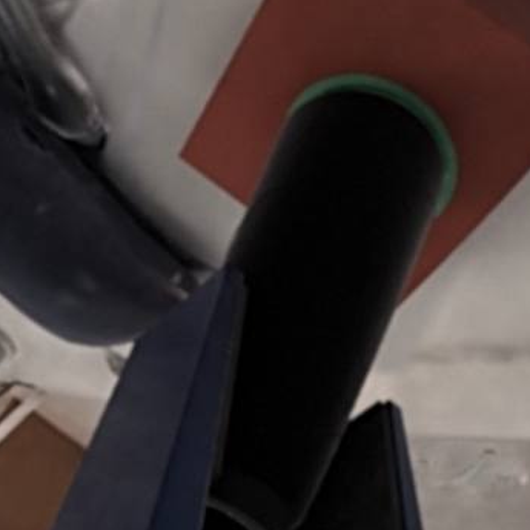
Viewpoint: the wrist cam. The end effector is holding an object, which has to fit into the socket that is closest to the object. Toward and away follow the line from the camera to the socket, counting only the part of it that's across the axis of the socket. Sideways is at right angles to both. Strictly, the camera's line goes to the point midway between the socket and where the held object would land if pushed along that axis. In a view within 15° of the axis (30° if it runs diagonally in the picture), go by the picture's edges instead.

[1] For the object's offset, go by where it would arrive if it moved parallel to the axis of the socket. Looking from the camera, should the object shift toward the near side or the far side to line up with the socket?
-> Far side
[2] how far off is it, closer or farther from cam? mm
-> closer, 8 mm
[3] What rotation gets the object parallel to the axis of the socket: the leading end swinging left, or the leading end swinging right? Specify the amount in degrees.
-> Right, 6.9°
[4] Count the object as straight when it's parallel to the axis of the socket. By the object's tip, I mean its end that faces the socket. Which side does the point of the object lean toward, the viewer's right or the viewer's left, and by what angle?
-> The viewer's left, 6.9°
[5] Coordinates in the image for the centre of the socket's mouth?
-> [367, 159]
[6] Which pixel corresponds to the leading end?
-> [363, 156]
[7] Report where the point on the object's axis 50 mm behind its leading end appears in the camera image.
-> [310, 282]
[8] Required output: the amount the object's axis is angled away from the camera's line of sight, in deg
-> 37.0°
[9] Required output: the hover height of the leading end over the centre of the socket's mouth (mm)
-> 10 mm
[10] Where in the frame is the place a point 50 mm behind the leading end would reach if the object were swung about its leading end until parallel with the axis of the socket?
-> [287, 268]
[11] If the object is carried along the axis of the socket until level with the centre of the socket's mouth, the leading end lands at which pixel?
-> [375, 138]
